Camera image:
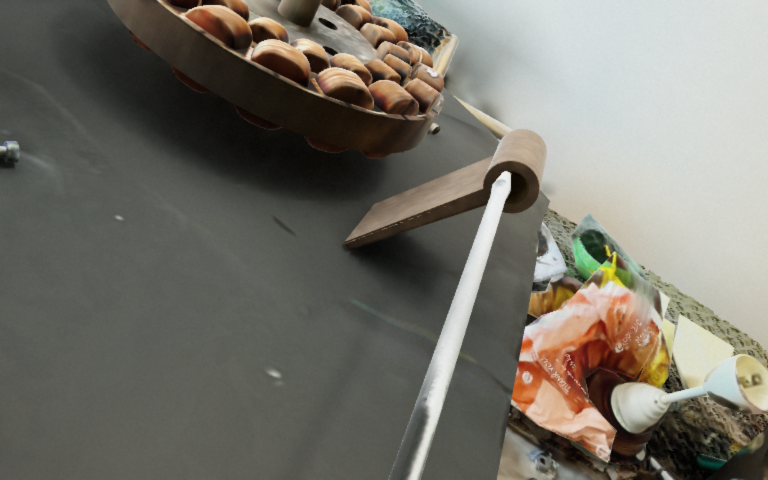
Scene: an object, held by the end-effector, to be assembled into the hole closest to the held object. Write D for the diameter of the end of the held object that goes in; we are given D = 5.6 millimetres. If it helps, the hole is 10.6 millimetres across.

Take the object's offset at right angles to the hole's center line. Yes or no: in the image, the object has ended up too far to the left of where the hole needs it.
Yes
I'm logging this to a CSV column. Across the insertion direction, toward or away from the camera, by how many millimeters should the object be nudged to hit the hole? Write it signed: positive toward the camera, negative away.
-6
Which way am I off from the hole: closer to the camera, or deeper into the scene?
Closer to the camera.
